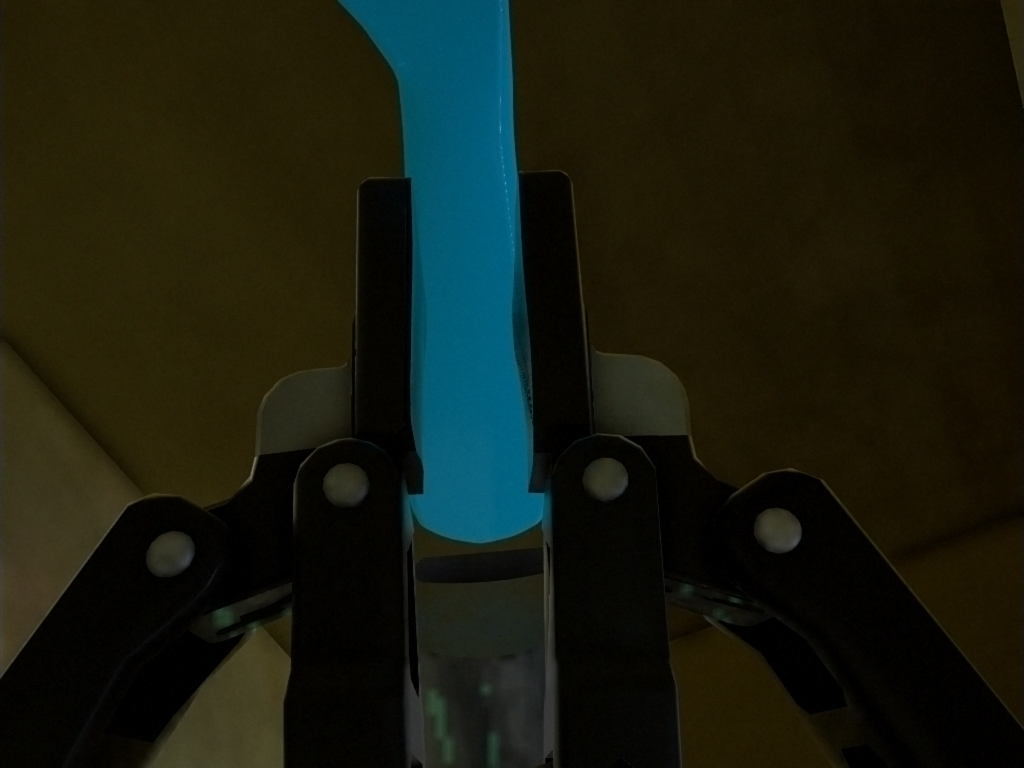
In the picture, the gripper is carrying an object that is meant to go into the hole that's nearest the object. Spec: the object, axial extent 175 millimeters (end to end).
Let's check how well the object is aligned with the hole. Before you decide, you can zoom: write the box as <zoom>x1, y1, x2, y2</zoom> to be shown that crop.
<zoom>150, 30, 750, 630</zoom>
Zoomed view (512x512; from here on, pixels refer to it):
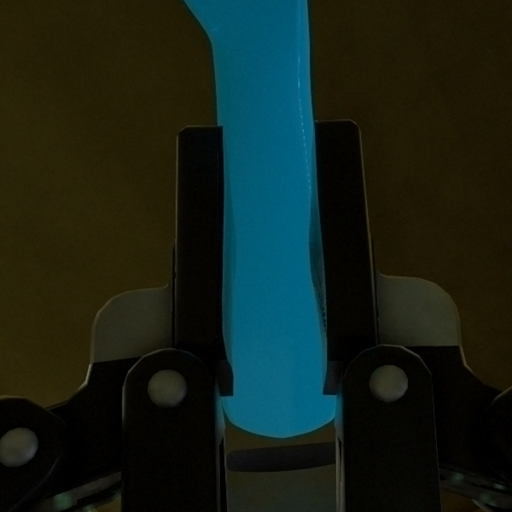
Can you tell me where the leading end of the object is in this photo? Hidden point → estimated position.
(283, 430)
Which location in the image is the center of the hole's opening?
(288, 458)
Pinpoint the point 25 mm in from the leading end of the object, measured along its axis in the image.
(278, 351)
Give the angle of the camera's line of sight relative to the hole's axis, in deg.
47
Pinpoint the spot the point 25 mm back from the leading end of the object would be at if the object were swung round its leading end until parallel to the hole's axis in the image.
(270, 338)
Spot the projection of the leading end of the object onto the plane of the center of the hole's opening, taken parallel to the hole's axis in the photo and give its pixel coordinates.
(287, 459)
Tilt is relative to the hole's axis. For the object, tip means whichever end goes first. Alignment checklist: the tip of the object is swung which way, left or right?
left
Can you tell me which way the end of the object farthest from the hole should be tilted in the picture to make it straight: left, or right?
Left
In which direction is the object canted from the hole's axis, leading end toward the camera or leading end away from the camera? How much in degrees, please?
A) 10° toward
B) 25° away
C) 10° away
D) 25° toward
C
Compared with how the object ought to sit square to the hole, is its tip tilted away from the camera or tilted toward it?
Away from the camera
